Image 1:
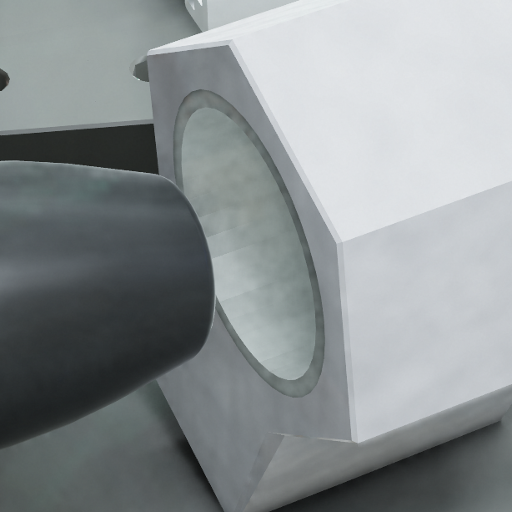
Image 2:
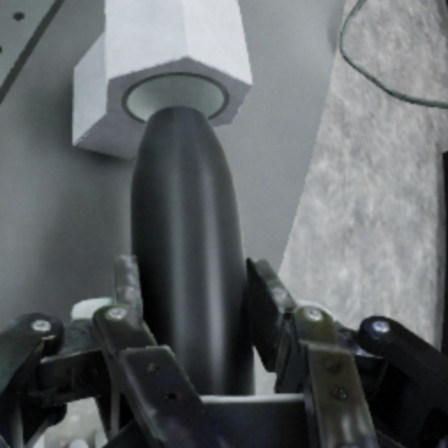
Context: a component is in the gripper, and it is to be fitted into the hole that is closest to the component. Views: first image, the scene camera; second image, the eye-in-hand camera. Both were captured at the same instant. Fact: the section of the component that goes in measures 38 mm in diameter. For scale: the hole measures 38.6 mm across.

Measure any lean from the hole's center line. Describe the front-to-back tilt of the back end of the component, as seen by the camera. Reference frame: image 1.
Leaning toward the camera
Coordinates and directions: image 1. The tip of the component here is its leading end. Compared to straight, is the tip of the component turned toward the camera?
No
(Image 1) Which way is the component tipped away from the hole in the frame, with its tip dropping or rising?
dropping
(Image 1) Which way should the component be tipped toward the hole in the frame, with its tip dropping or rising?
rising
